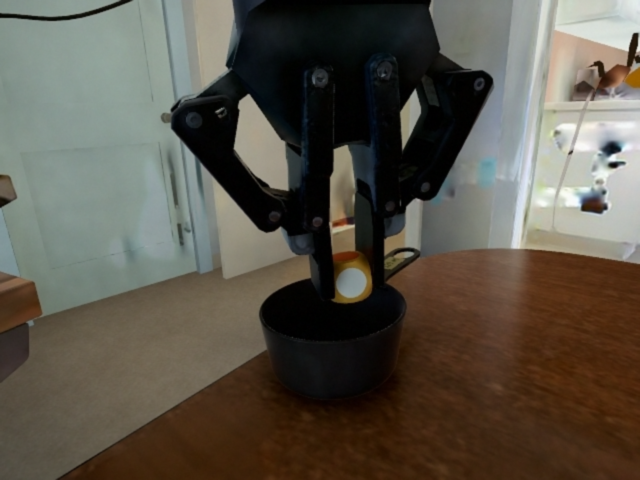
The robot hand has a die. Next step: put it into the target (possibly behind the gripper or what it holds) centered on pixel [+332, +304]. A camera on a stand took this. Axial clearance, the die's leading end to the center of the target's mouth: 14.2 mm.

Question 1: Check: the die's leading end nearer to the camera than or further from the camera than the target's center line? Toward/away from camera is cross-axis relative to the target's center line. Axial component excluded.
nearer

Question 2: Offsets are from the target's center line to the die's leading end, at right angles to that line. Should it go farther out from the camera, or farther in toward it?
Farther out from the camera, 18.5 mm.

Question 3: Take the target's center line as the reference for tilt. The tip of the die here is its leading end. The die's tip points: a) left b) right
b

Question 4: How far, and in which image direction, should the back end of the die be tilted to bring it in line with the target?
6° to the right

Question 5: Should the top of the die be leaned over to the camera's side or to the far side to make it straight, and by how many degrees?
To the camera's side, 3 degrees.

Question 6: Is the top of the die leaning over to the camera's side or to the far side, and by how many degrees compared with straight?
To the far side, 3 degrees.

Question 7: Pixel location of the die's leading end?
(349, 295)

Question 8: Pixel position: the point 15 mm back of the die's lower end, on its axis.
(346, 268)

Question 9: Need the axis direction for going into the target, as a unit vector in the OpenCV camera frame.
[0.03, 0.95, 0.30]

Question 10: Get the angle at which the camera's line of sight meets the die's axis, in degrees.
68

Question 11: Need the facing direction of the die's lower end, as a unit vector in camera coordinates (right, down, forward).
[0.14, 0.96, 0.24]

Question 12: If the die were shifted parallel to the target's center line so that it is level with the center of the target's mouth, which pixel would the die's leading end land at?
(350, 320)

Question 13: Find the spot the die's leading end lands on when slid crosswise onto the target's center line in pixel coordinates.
(331, 281)
